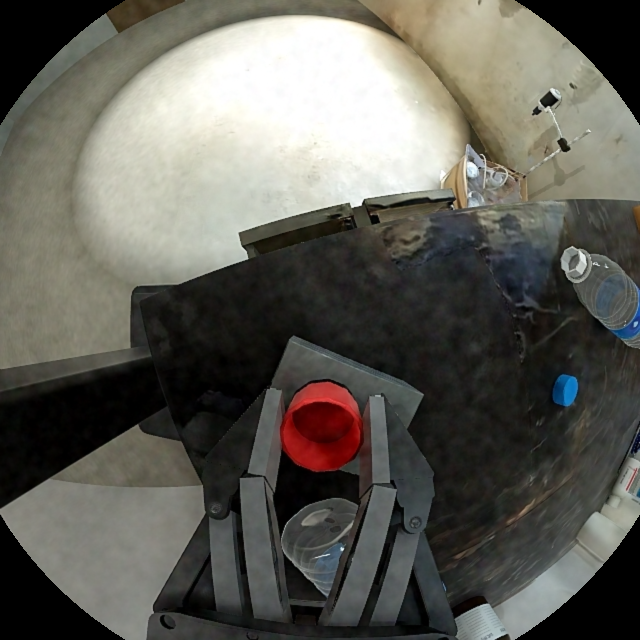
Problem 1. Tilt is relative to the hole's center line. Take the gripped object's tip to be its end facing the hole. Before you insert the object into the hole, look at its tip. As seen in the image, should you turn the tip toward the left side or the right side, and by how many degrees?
The left side, 3.9 degrees
